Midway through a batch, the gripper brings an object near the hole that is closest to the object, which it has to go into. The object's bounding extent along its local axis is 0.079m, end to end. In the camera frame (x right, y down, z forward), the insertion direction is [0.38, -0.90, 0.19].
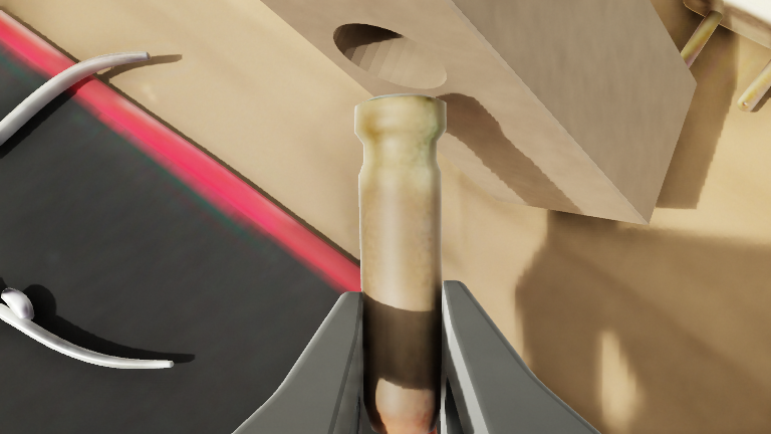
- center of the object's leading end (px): [400, 99]
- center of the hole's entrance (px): [389, 57]
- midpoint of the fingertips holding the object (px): [401, 316]
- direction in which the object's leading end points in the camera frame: [-0.04, -1.00, 0.04]
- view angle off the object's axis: 79°
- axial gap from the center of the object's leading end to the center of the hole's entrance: 5.9 mm
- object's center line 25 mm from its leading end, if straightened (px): [338, 241]
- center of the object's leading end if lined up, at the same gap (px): [374, 89]
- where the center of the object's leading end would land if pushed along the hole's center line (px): [413, 67]
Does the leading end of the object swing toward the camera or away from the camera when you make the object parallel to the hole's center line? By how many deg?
7° away
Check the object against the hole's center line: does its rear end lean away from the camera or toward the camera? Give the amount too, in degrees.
7° away
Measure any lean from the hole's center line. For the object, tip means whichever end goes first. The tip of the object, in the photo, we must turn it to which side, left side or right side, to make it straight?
right
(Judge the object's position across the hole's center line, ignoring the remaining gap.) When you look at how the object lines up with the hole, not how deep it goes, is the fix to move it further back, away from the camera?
Yes
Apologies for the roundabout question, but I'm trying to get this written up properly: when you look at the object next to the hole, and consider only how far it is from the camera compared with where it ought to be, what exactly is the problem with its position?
It's too close to the camera
